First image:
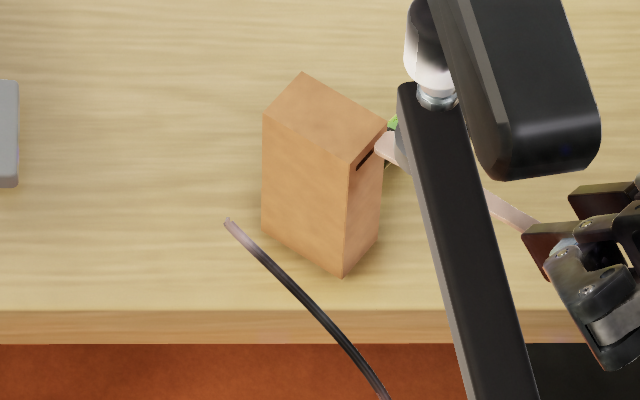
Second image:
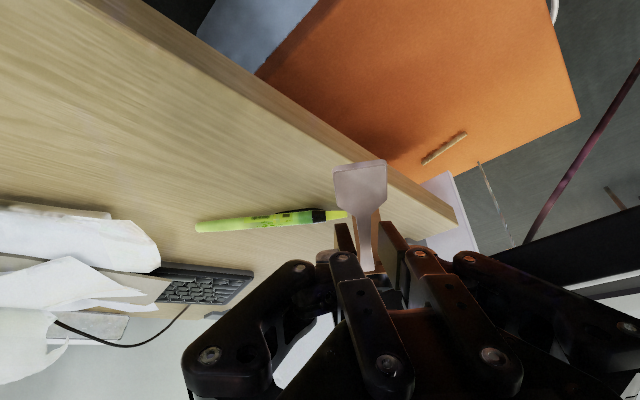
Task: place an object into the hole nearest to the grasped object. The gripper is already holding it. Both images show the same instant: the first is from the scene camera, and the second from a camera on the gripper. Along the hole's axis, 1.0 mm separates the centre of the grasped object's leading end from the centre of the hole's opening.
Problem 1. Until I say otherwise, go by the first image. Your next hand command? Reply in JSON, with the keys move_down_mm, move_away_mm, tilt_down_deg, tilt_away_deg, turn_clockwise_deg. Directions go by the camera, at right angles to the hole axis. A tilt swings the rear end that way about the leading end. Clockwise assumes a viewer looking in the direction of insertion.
{"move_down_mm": 9.1, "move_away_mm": 0.2, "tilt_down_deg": 0, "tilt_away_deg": 0, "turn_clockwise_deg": 0}
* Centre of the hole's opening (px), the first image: [365, 158]
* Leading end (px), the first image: [379, 139]
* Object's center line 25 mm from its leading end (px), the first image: [434, 171]
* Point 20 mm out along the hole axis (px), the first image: [408, 184]
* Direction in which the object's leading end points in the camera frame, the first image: [-0.81, -0.49, 0.32]
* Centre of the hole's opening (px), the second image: [375, 263]
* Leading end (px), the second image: [367, 269]
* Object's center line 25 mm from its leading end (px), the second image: [366, 260]
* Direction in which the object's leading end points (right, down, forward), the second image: [0.16, 0.48, 0.86]
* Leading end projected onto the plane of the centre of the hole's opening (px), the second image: [367, 270]
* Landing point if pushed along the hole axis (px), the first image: [377, 138]
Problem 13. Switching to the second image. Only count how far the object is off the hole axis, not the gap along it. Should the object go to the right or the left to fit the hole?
It should go to the right.
